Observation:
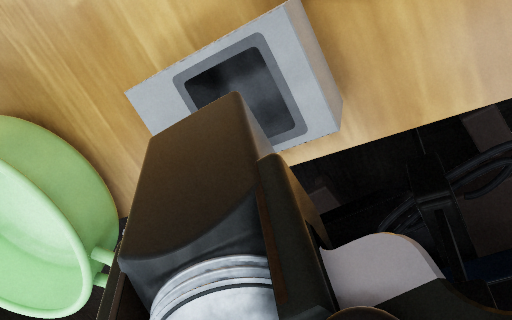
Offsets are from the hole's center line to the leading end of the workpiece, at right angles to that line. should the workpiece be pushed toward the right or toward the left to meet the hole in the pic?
toward the left

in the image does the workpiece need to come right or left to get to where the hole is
left

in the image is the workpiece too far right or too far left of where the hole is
too far right

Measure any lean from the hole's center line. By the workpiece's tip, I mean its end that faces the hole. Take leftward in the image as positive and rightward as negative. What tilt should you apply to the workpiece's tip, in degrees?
-23°

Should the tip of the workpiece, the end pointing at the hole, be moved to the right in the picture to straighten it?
Yes

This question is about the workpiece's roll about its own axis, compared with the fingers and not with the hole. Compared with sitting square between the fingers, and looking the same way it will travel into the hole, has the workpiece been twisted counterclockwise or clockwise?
clockwise
